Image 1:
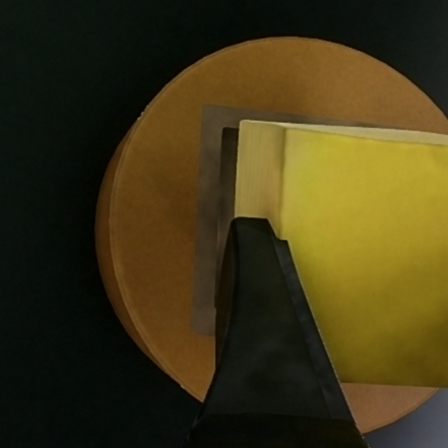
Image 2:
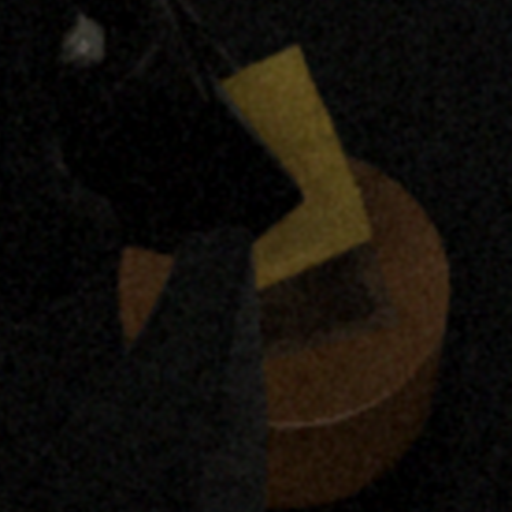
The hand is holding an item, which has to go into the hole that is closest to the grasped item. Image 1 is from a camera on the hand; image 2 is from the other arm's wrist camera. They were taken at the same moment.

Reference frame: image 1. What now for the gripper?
Swing the item's back end 12° toward the top of the picture and 7° further from the camera, pivoting on its leading end. Move the item 2.2 mm further from the camera. Then guide it straight in.
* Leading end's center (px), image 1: x=326, y=218
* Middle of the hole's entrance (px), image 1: x=305, y=224
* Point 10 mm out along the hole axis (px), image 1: x=323, y=222
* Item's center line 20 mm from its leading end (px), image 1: x=363, y=242
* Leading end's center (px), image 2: x=283, y=217
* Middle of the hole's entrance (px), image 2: x=284, y=270
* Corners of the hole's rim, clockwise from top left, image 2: x=192, y=229, x=332, y=195, x=381, y=312, x=230, y=354
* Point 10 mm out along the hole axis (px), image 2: x=284, y=244
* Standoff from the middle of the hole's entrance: 17.5 mm
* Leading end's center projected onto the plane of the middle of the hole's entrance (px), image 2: x=282, y=262
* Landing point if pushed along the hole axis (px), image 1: x=294, y=222
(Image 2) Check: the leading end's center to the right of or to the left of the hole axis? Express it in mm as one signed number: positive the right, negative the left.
-0.5
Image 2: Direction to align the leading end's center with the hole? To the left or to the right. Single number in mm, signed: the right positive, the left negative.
0.5
